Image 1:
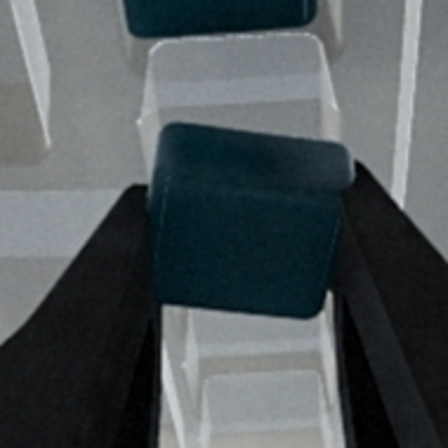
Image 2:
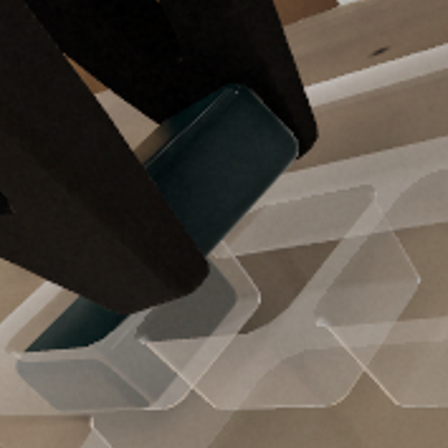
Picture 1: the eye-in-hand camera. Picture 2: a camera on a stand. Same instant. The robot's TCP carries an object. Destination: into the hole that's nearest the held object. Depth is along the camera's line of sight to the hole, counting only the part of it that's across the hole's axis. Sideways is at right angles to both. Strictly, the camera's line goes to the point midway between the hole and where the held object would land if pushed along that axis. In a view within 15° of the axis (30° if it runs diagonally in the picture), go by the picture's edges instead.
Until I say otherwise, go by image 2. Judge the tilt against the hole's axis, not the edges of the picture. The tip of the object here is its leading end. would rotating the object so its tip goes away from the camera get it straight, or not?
yes

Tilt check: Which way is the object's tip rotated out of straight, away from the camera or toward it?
The tip is rotated 6.7° toward the camera.

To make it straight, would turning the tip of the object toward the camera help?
No

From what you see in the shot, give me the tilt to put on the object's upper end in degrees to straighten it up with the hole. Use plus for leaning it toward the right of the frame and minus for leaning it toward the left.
7.8°

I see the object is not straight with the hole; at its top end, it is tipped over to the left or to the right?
It is tipped to the left.

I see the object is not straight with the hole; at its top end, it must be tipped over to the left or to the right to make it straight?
It must be tipped to the right.

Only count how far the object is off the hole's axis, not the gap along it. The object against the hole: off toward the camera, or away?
away

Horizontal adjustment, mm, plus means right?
1 mm
